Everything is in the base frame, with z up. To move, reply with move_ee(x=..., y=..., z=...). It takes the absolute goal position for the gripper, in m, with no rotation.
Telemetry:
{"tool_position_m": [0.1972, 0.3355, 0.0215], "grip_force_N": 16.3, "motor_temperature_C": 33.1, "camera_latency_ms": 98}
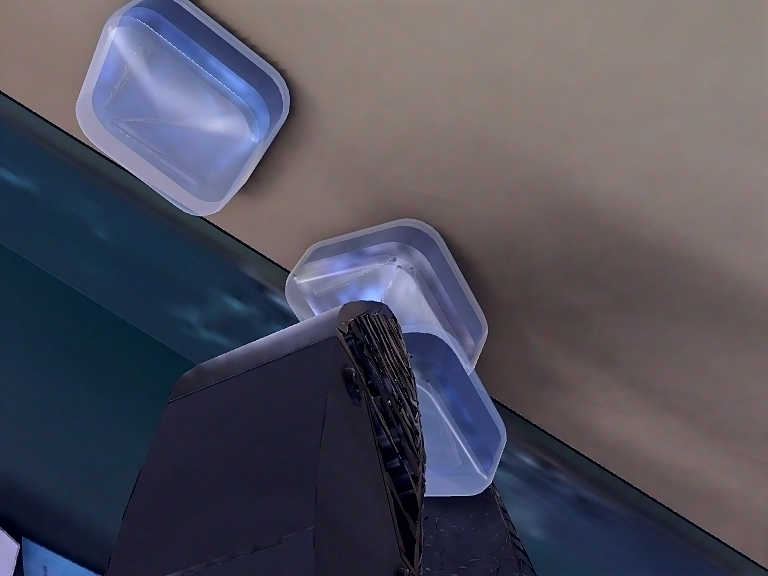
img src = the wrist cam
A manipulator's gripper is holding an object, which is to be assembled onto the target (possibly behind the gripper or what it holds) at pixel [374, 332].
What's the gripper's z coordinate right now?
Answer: 0.0215 m
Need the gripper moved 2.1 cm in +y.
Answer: move_ee(x=0.1972, y=0.3565, z=0.0215)
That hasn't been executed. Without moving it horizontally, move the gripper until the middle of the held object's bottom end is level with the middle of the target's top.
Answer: move_ee(x=0.1972, y=0.3355, z=0.0155)
